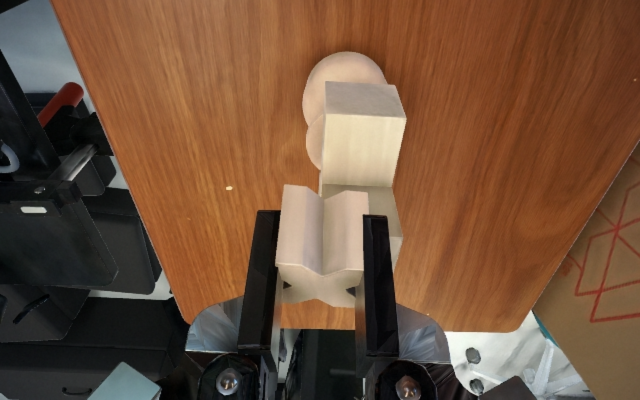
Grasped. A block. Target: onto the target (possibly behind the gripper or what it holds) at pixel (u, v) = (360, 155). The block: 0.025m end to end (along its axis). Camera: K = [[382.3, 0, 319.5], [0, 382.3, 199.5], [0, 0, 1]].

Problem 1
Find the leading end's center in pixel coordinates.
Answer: x=320, y=212
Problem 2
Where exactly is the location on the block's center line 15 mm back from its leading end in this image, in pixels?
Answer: x=319, y=255
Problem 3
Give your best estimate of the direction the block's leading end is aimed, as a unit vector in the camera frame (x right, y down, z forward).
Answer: [0.03, -0.79, 0.61]
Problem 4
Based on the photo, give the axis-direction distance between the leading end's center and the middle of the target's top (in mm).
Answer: 37.4 mm
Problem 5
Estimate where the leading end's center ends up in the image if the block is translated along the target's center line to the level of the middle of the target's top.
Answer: x=323, y=145
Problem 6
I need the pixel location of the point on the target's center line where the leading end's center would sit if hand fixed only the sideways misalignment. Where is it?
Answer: x=367, y=223
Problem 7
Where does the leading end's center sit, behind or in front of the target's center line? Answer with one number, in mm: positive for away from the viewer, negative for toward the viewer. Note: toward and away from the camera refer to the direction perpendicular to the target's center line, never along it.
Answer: -5.7
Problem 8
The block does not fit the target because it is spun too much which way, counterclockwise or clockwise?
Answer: clockwise
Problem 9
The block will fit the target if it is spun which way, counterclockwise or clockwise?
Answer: counterclockwise
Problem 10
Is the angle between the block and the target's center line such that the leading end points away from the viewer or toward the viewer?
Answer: Toward
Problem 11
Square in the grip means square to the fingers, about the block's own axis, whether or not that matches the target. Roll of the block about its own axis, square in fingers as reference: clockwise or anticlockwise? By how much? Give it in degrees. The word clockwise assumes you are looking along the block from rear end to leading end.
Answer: Clockwise, 5.2°
